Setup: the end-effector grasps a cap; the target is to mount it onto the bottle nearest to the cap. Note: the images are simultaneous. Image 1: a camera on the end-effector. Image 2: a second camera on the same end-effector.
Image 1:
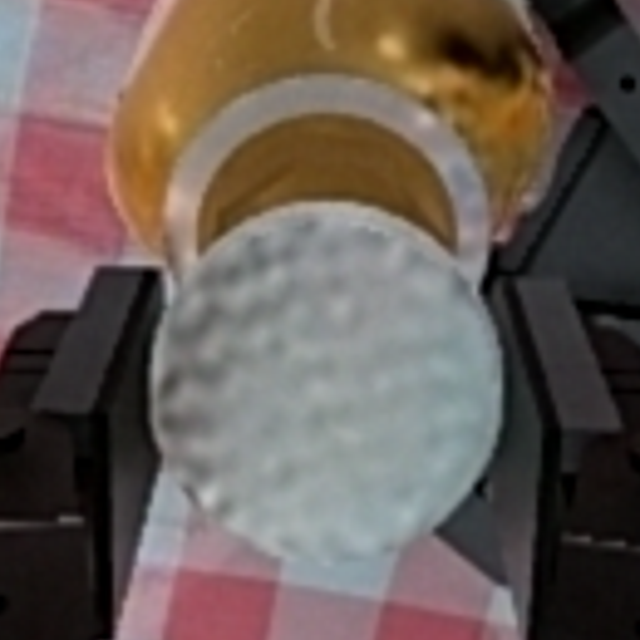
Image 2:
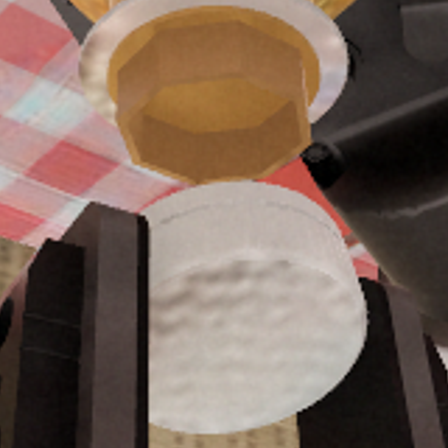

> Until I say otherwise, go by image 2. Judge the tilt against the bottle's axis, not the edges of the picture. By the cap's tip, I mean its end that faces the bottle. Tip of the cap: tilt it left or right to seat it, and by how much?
Right by 8.7°

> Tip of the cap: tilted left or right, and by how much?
Left by 8.7°

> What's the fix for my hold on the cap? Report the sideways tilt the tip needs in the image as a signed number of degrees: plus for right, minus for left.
8.7°

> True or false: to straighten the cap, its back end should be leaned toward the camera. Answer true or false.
false

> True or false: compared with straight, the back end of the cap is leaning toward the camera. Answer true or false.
true
